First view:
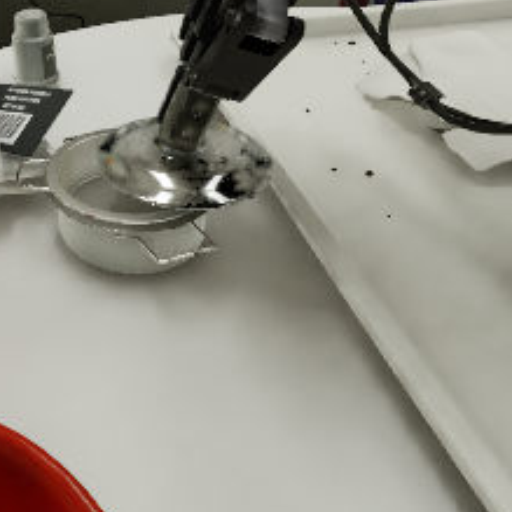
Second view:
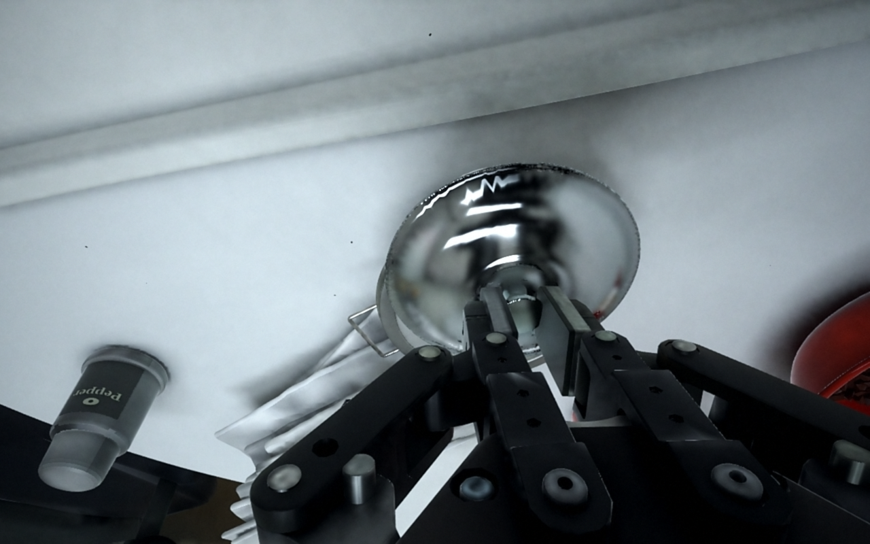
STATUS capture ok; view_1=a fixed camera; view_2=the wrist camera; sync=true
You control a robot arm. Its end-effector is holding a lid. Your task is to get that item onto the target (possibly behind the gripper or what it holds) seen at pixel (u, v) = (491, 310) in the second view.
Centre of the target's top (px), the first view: [128, 168]
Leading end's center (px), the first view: [179, 158]
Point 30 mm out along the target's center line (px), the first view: [127, 125]
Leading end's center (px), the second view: [511, 277]
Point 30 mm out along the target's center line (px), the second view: [501, 364]
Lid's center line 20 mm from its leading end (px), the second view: [520, 314]
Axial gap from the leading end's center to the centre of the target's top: 10.6 mm
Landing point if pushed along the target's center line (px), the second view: [506, 259]
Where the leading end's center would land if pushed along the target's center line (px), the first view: [179, 173]
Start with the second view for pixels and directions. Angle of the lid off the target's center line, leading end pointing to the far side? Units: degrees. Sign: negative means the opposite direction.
1
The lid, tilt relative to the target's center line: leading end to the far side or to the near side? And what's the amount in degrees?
Far side, 1°
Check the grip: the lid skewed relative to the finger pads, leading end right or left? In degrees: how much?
0°
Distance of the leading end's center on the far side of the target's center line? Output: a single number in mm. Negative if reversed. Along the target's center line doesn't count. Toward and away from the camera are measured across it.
-26.9
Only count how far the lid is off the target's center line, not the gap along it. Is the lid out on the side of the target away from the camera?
No
